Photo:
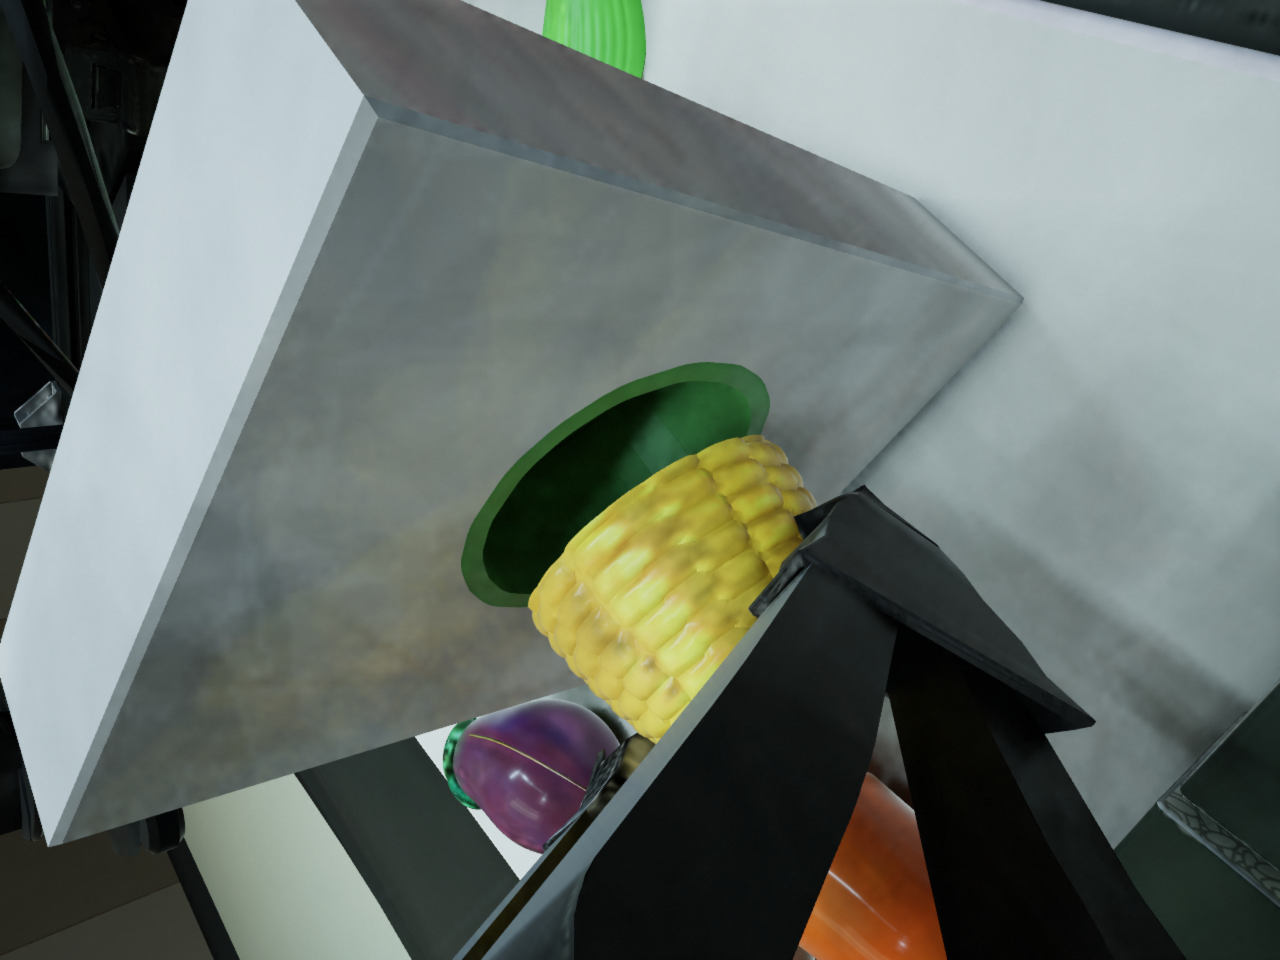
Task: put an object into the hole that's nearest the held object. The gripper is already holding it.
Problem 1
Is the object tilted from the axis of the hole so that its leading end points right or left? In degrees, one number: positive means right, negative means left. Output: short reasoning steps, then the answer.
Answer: Leading end at (653, 533)
10 mm back along its center line: (696, 593)
If it were straight, that would be at (694, 592)
The difference has a component of 0.7 px right
At about 7.7 px/mm, that's 0.7 / 7.7 = 0.1 mm
Its rear end leans asin(0.1 / 10) = 1° that way, so its leading end points left
Answer: -1
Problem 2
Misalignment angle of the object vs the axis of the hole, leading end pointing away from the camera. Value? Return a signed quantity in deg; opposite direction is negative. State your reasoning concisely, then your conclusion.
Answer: Leading end at (653, 533)
10 mm back along its center line: (696, 593)
If it were straight, that would be at (694, 592)
The difference has a component of 2.2 px away from the camera
At about 2.3 px/mm, that's 2.2 / 2.3 = 1.0 mm
Its rear end leans asin(1.0 / 10) = 6° that way, so its leading end points towards the camera
Answer: -6
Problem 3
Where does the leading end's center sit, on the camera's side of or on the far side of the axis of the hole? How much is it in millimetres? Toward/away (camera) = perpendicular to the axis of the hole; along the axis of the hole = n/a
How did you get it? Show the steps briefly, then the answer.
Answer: Leading end at (653, 533), hole at (620, 496)
Gap along the axis ≈ 5.4 mm
Pushed straight in, it lands at (631, 503)
Its miss has a component of 12.9 px away from the camera
Scale that way ≈ 3.08 px/mm
Offset = 12.9 / 3.08 = 4.2 mm
Answer: 4.2 mm to the far side
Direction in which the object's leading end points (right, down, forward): [-0.56, -0.76, 0.33]
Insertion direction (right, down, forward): [-0.53, -0.73, 0.42]
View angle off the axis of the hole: 65°
